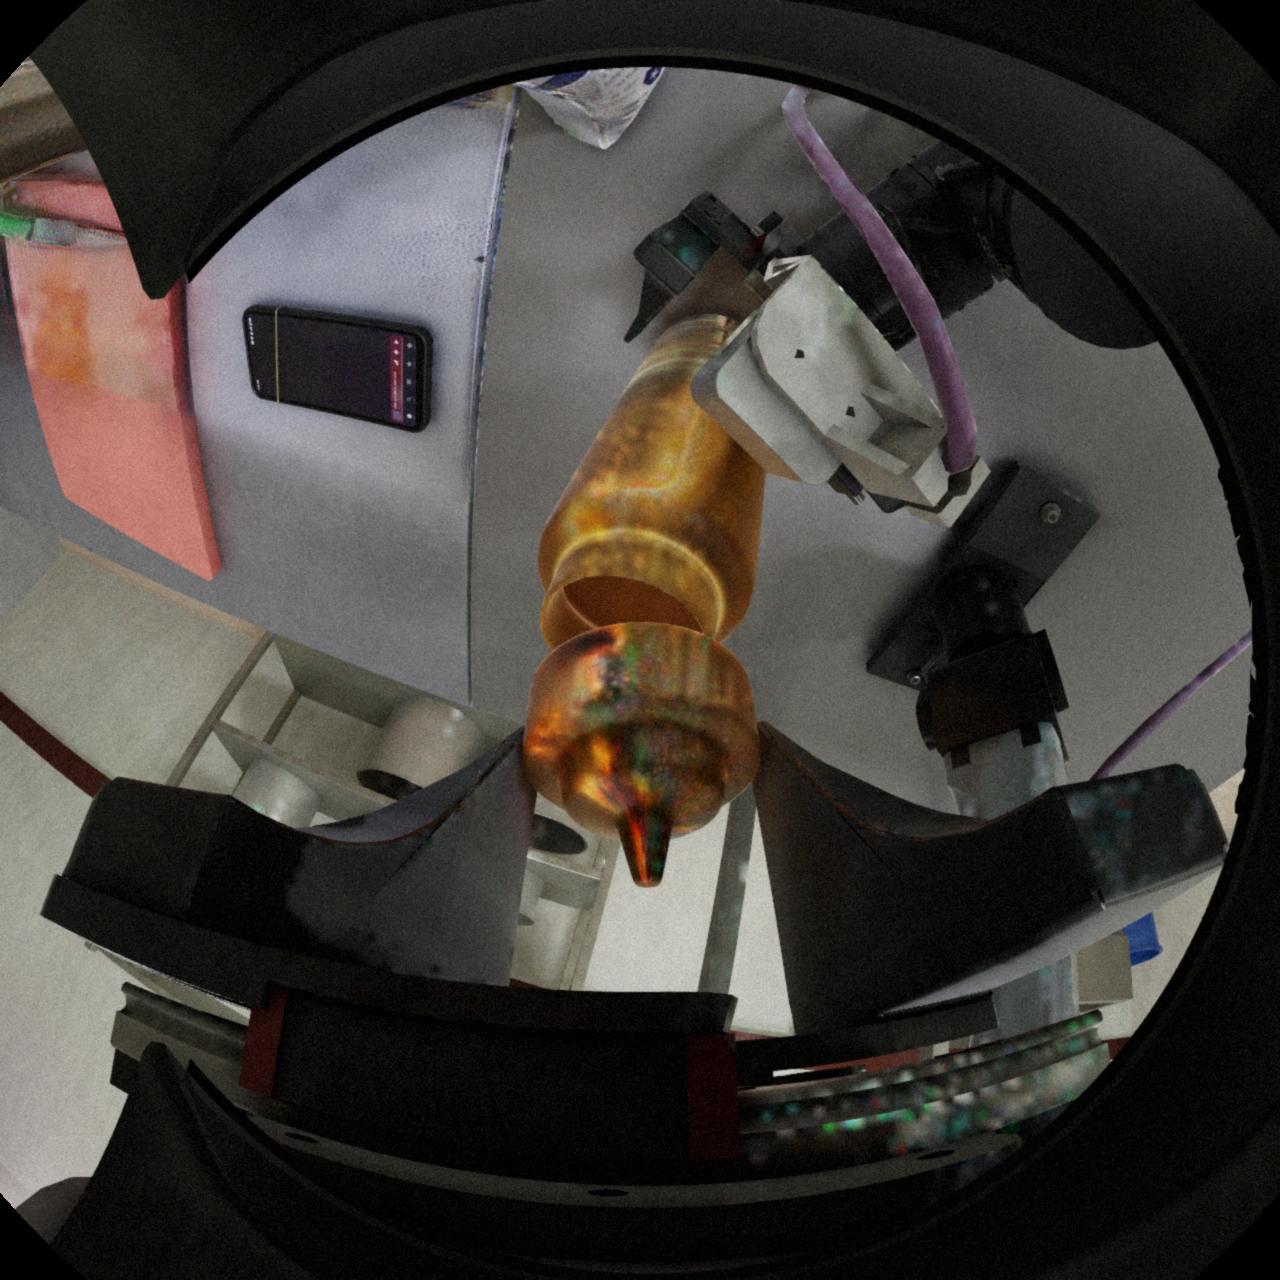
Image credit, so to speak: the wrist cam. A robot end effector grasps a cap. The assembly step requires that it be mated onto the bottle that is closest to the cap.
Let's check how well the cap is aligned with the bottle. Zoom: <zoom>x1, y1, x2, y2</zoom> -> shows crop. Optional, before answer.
<zoom>350, 440, 930, 1020</zoom>
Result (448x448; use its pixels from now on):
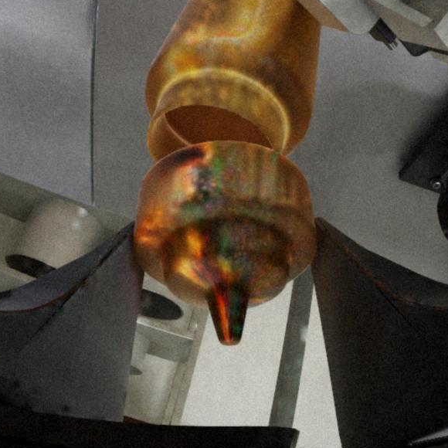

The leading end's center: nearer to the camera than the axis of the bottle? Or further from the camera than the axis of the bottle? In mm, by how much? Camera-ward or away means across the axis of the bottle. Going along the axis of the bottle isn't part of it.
nearer, 4.2 mm

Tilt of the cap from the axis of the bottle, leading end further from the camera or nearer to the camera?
further

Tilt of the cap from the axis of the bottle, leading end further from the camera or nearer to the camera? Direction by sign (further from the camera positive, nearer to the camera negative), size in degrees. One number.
6

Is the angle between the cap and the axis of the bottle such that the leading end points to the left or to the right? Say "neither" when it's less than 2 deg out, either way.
left

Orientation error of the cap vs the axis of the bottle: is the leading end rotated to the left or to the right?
left
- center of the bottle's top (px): [210, 155]
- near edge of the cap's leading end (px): [242, 140]
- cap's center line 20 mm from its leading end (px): [225, 253]
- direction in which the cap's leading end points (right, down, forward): [-0.02, -0.69, 0.72]
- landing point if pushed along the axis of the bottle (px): [237, 155]
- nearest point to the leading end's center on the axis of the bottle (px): [195, 202]
